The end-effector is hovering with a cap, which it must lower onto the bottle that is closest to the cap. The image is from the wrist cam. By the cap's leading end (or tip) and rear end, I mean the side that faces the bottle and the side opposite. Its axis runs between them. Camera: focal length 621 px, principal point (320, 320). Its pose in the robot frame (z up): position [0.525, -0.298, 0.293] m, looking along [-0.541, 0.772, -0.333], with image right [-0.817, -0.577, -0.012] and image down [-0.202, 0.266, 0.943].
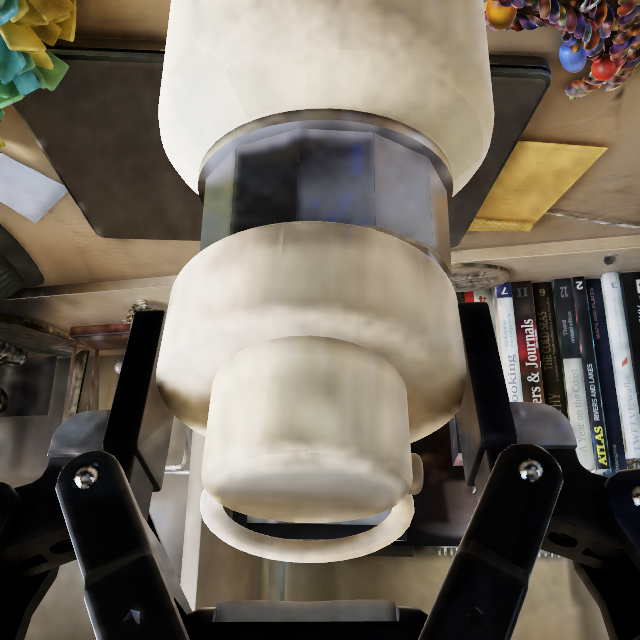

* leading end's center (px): (313, 316)
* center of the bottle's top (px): (324, 281)
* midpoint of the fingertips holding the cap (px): (313, 308)
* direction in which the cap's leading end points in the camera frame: [0.01, -0.83, 0.56]
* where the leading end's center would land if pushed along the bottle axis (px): (314, 280)
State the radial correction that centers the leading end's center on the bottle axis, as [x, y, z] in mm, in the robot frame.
[-2.3, -1.1, 0.0]
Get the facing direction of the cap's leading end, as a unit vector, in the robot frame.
[-0.15, 0.21, -0.97]
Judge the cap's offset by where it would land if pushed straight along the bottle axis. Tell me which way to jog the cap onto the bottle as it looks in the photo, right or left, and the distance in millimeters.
Right, 2.5 millimeters
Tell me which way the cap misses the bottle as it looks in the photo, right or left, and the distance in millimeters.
Left, 2.5 millimeters
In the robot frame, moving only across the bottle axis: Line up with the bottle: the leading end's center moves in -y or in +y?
-y
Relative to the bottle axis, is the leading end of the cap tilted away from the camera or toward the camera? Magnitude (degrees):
away, 15°
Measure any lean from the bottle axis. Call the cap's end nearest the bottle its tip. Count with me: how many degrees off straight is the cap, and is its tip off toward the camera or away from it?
15 degrees, away from the camera.
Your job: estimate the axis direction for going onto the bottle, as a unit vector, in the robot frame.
[0.00, 0.00, -1.00]
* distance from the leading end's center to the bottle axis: 2.6 mm
